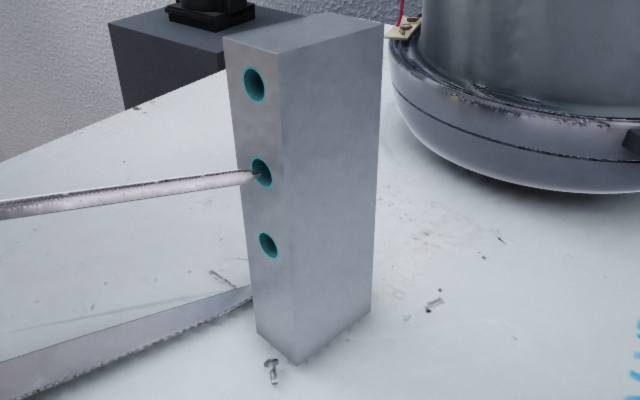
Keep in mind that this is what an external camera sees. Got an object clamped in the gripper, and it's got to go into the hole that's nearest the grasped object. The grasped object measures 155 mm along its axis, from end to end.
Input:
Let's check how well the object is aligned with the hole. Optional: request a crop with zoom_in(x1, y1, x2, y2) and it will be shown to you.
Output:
zoom_in(190, 120, 310, 240)
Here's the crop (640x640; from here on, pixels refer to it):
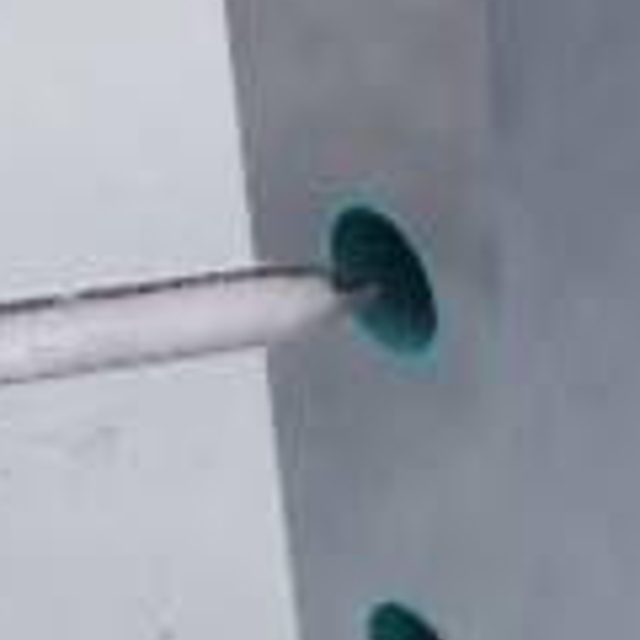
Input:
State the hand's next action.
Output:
Tilt the object's tail end 14 deg down in the image, pivoting on its leading end. Move the object 2.3 mm away from the camera. Then push it straight in.
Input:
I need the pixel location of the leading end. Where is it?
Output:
(373, 289)
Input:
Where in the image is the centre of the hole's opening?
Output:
(382, 282)
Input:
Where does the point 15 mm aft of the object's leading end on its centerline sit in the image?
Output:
(105, 324)
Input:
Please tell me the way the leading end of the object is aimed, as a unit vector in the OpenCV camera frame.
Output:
[0.79, -0.14, 0.60]
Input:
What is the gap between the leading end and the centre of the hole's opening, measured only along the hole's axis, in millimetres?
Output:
2.1 mm
